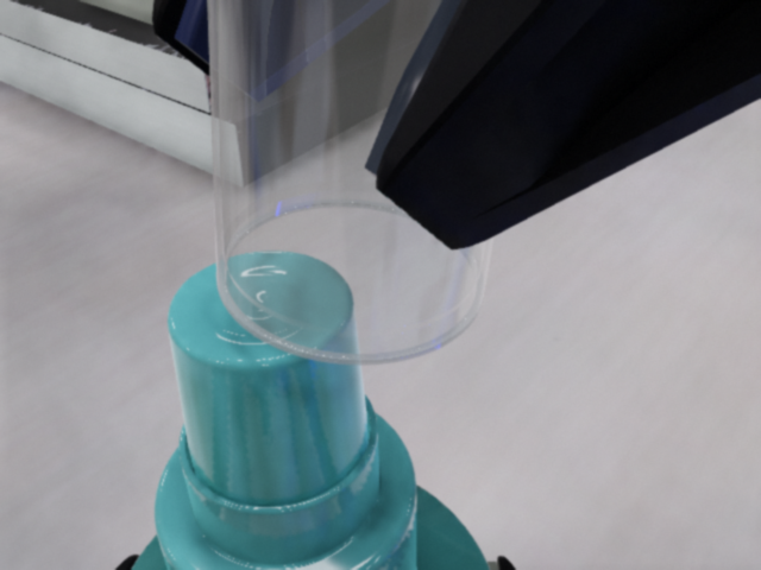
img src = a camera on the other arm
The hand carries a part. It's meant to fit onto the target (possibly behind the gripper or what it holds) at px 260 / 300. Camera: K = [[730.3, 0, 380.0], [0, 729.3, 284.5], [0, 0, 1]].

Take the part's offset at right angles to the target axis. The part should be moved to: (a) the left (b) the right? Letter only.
a
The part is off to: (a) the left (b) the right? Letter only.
b
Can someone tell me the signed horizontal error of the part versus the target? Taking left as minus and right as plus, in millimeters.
+7.2 mm
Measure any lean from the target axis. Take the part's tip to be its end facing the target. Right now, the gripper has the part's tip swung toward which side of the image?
Left
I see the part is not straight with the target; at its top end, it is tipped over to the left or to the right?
It is tipped to the right.
